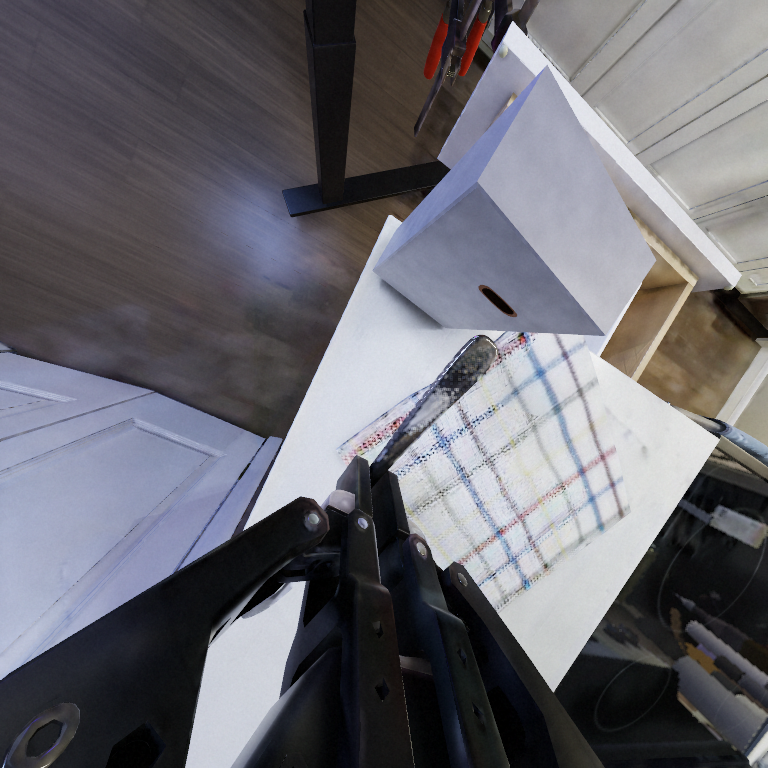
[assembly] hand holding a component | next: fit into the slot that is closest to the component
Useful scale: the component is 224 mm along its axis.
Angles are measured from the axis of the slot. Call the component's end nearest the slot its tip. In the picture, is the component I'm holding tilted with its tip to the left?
No
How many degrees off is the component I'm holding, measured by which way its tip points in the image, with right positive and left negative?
9.6°
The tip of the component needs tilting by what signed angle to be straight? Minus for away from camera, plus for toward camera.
-4.0°
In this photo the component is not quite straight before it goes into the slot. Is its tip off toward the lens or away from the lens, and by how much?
Toward the lens, 4.0°
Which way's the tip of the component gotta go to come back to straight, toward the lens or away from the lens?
Away
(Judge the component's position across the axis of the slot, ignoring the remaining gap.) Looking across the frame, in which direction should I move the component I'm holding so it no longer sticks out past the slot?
To the left.
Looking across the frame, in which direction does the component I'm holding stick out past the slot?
To the right.
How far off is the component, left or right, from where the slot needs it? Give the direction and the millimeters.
7.3 mm right
